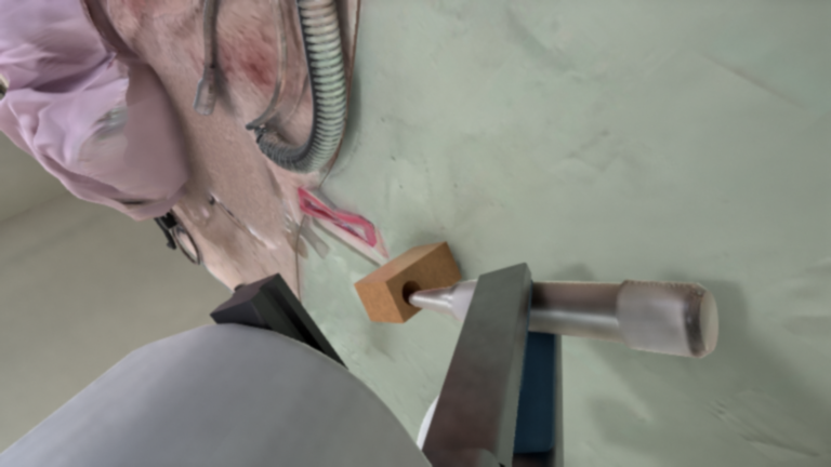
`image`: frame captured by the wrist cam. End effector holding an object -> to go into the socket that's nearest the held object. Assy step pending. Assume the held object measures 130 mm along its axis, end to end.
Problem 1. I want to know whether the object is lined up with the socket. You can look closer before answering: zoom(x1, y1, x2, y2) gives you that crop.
zoom(380, 230, 490, 340)
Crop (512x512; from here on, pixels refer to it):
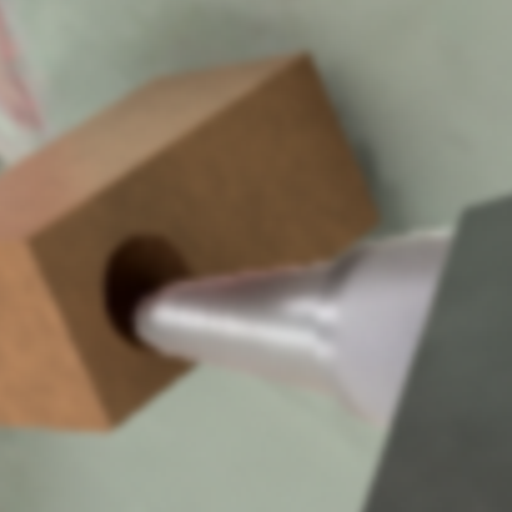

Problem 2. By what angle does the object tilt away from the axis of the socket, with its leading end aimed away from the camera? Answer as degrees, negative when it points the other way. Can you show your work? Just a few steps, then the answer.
Leading end at [151, 319]
30 mm back along its center line: [338, 333]
If it were straight, that would be at [335, 317]
The difference has a component of 2.8 px away from the camera
At about 7.32 px/mm, that's 2.8 / 7.32 = 0.4 mm
Its back end leans asin(0.4 / 30) = 1° that way, so its leading end points toward the camera
So: -1

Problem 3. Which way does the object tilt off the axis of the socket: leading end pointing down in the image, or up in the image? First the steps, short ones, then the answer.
Leading end at [151, 319]
30 mm back along its center line: [338, 333]
If it were straight, that would be at [335, 317]
The difference has a component of 16.0 px down in the image
At about 10.16 px/mm, that's 16.0 / 10.16 = 1.6 mm
Its back end leans asin(1.6 / 30) = 3° that way, so its leading end points up in the image
So: Up
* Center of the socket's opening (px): [148, 292]
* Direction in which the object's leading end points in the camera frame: [-0.63, 0.08, 0.77]
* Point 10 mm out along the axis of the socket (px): [205, 290]
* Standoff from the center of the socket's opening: 1.2 mm
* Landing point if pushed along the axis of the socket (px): [144, 319]
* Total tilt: 3 degrees
